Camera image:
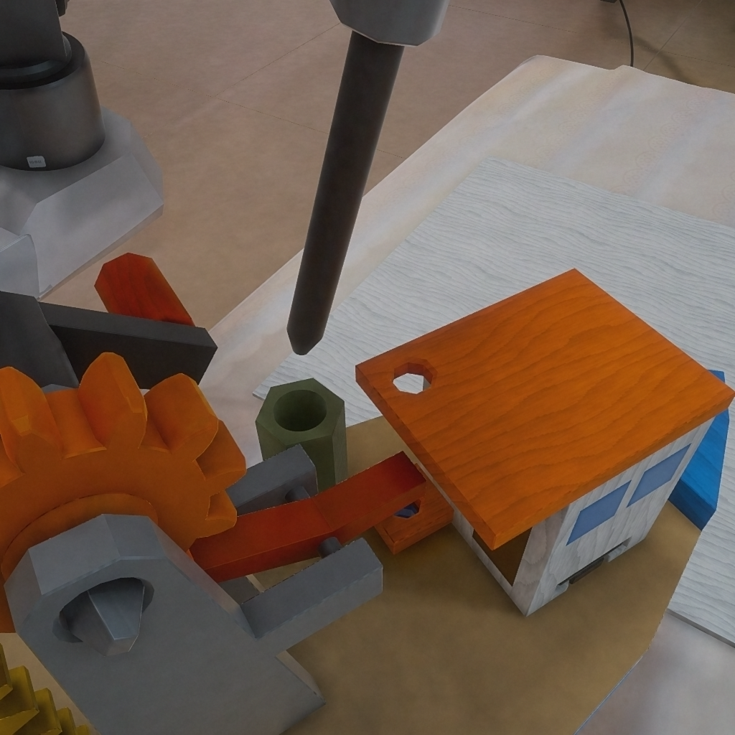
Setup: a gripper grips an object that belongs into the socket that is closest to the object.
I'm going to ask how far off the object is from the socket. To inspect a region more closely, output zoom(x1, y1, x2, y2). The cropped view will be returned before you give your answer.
zoom(180, 250, 410, 480)
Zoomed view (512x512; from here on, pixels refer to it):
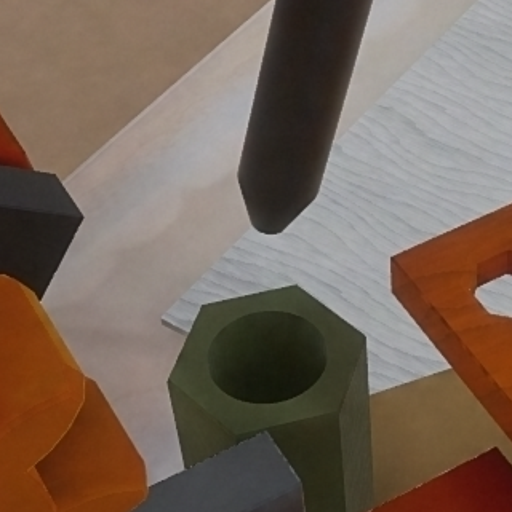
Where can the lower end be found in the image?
(268, 222)
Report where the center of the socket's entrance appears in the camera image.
(267, 356)
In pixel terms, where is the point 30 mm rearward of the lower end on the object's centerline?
(319, 18)
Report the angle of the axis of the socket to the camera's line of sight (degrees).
40°
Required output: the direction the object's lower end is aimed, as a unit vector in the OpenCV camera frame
[-0.24, 0.64, 0.73]
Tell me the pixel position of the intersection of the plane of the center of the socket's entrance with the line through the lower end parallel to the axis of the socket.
(278, 310)
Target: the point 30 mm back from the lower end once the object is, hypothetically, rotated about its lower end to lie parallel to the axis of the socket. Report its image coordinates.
(243, 4)
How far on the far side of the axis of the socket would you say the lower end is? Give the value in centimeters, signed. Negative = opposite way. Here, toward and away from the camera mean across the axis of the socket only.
0.67
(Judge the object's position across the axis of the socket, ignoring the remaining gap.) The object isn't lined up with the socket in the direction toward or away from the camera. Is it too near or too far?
Too far
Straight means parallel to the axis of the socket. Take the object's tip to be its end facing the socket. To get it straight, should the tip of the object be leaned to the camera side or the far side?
Lean it 4° to the camera side.
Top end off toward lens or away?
toward
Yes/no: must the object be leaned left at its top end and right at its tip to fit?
yes
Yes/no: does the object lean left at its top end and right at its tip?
no
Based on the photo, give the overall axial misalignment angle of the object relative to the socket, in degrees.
14°
